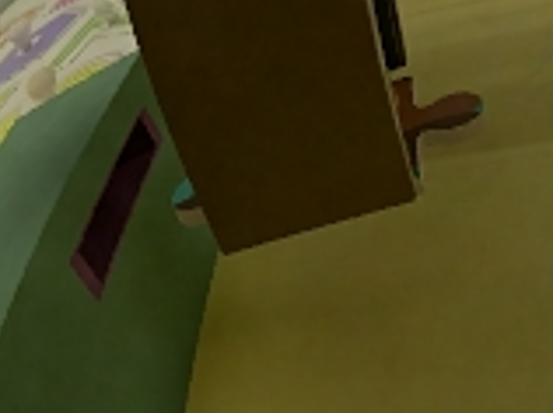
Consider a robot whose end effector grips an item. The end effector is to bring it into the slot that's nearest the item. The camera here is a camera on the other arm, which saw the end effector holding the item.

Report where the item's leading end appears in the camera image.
(175, 205)

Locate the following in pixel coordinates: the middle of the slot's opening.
(120, 193)

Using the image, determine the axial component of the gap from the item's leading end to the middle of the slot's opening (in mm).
8.3

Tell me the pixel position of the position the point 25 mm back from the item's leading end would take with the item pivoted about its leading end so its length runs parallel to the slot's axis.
(312, 142)

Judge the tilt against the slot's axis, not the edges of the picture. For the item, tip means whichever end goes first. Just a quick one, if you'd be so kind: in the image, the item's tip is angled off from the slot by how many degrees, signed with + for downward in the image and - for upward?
-5.9°

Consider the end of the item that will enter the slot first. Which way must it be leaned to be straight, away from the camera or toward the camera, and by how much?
Away from the camera, 8.5°

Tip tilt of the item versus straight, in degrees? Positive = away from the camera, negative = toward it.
-8.5°

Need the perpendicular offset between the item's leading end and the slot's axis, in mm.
5.1
